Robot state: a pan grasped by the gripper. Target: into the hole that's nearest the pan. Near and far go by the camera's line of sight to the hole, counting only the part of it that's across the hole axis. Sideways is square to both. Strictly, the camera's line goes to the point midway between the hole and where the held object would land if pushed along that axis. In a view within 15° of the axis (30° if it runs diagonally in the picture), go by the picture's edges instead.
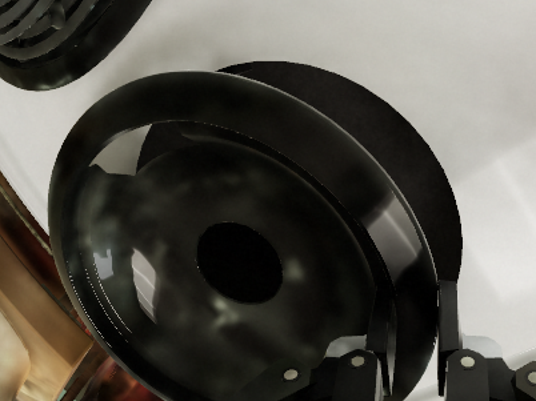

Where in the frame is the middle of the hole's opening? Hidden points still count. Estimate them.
(278, 245)
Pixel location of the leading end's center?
(238, 263)
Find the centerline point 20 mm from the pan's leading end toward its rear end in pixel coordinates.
(222, 287)
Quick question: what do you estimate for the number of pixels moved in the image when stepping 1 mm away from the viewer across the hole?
1.5
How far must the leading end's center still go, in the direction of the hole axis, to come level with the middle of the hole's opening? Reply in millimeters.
11.4 mm
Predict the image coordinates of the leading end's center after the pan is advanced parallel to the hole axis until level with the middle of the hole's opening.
(248, 251)
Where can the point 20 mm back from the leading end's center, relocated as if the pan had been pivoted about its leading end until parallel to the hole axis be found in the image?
(220, 288)
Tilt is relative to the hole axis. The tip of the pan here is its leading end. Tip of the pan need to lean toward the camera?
Yes
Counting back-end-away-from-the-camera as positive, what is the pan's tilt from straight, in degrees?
-4 degrees
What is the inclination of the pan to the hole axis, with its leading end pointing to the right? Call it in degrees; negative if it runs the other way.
-1
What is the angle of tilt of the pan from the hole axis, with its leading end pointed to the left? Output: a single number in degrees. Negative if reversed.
1
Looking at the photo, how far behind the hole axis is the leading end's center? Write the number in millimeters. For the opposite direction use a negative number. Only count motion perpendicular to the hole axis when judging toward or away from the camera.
15.8
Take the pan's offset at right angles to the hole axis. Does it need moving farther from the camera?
No.
